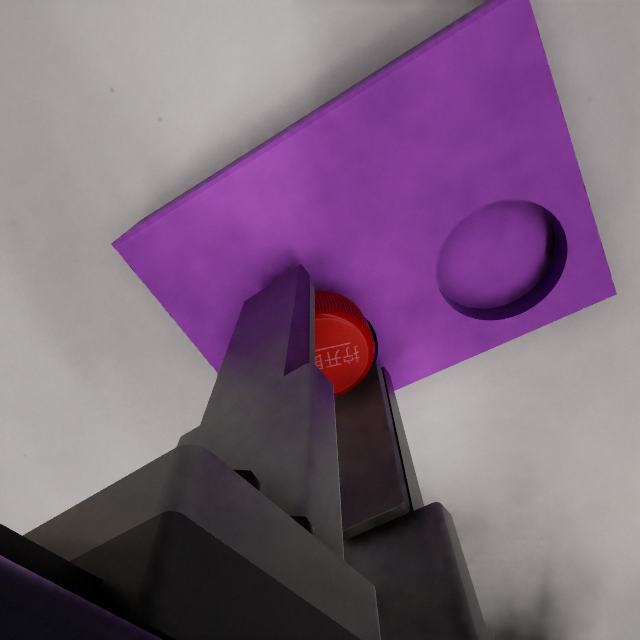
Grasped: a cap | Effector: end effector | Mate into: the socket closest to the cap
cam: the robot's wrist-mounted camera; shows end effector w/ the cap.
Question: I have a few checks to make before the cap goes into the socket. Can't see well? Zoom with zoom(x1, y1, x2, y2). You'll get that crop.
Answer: zoom(180, 150, 450, 420)
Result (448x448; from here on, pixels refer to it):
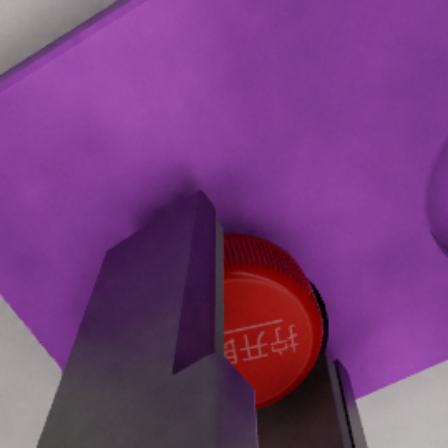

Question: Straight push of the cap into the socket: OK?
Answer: No. Tilt the cap's back end 7.5° left, pivoting on its leading end. Move the cap 0.6 cm away from the camera. Then push it straight in.

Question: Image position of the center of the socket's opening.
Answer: (232, 333)

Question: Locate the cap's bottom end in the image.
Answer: (228, 308)

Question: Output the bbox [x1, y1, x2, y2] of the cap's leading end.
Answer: [145, 232, 310, 377]

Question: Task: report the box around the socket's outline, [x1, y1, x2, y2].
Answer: [137, 246, 328, 409]

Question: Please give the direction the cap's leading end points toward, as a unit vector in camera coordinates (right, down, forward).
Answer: [-0.12, -0.46, 0.88]

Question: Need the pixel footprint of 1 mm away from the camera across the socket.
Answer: 4.6

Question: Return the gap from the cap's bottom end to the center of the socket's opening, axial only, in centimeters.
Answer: 0.2

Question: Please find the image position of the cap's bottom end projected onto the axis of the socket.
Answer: (232, 339)

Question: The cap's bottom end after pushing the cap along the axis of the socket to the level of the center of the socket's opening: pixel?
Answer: (228, 302)
